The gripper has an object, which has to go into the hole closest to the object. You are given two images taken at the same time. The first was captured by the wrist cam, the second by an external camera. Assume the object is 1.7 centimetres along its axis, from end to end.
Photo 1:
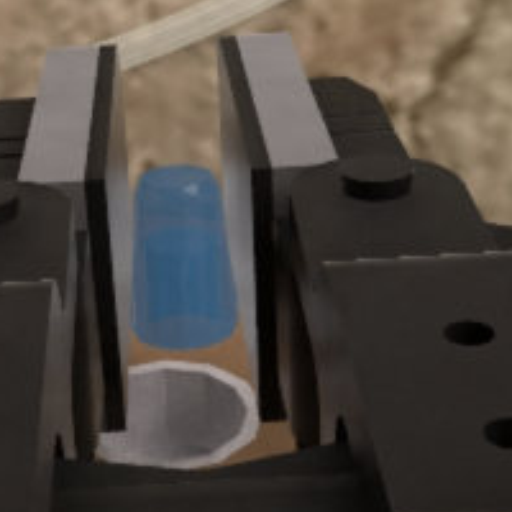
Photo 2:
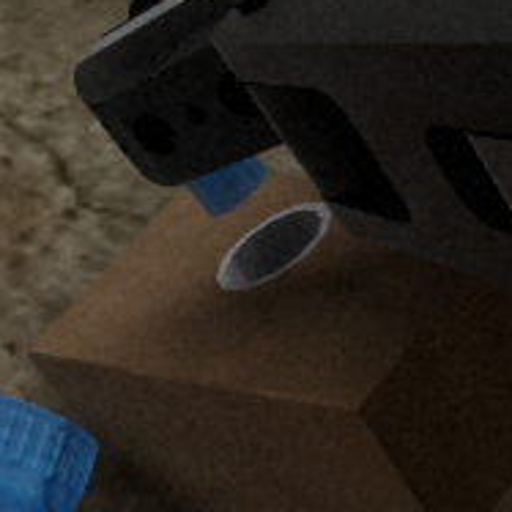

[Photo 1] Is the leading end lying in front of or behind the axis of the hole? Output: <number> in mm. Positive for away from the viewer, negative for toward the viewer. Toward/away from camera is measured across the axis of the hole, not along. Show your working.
Photo 1: leading end at (184, 329), hole at (166, 413)
Photo 2: leading end at (239, 192), hole at (272, 246)
Let g be the gap along the axis, d the offset away from photo 1's camera, and s the offset to the right in photo 1
s ≈ 2.3 mm
In photo 1 it looks 8.7 mm out along the axis: 0.82 g + 0.58 d - 0.01 s = 8.7
In photo 2 it looks 0.2 mm across the axis (right is positive): -0.72 d + 0.69 s = 0.2
Solving: g = 9.3 mm, d = 1.9 mm
Final answer: 1.9

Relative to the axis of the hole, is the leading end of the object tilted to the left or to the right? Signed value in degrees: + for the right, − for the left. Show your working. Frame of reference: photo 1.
Leading end at (184, 329)
10 mm back along its center line: (179, 240)
If it were straight, that would be at (181, 246)
The difference has a component of 1.2 px to the left
At about 9.78 px/mm, that's 1.2 / 9.78 = 0.1 mm
Its tail end leans asin(0.1 / 10) = 1° that way, so its leading end points to the right
Final answer: 1

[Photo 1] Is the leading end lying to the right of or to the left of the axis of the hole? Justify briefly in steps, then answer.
Leading end at (184, 329), hole at (166, 413)
Gap along the axis ≈ 9.3 mm
Pushed straight in, it lands at (187, 402)
Its miss has a component of 21.5 px to the right
Scale that way ≈ 9.28 px/mm
Offset = 21.5 / 9.28 = 2.3 mm
Final answer: Right

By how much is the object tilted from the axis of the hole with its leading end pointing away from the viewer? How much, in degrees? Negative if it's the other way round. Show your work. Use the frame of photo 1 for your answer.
If it were straight, the object would be seen about 58° from end-on
It's seen about 66° from end-on
Its tail end leans 66 - 58 = 8° away from the viewer, so its leading end points toward the viewer
Final answer: -8

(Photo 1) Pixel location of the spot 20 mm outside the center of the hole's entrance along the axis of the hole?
(158, 249)

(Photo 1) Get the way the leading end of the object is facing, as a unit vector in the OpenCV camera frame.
[0.07, 0.93, 0.36]

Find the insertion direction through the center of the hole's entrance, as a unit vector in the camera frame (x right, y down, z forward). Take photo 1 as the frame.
[0.05, 0.87, 0.49]

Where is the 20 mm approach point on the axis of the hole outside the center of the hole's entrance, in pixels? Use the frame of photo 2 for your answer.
(204, 142)

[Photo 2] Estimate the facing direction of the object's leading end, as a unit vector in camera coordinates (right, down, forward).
[0.66, 0.65, 0.38]

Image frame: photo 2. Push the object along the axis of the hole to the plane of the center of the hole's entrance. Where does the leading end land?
(269, 238)
